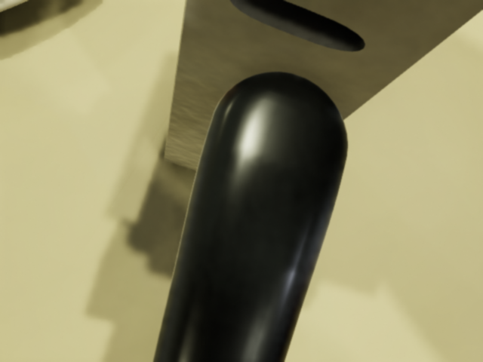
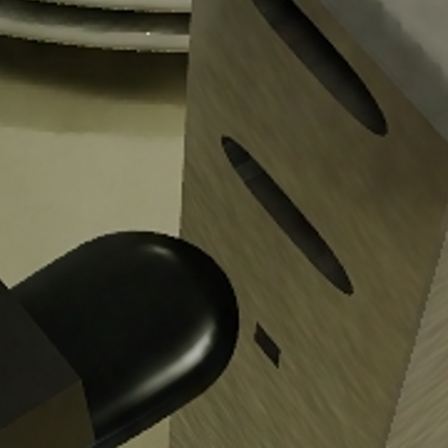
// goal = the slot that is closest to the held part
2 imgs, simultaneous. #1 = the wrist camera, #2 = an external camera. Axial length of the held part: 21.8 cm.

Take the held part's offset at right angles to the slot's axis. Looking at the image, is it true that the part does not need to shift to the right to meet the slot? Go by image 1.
Yes
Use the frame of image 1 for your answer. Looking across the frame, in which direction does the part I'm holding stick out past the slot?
To the right.
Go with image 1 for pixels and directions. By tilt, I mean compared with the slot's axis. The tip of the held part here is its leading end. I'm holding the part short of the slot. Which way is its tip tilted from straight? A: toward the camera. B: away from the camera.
A
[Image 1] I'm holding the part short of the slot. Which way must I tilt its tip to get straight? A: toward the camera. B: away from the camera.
B
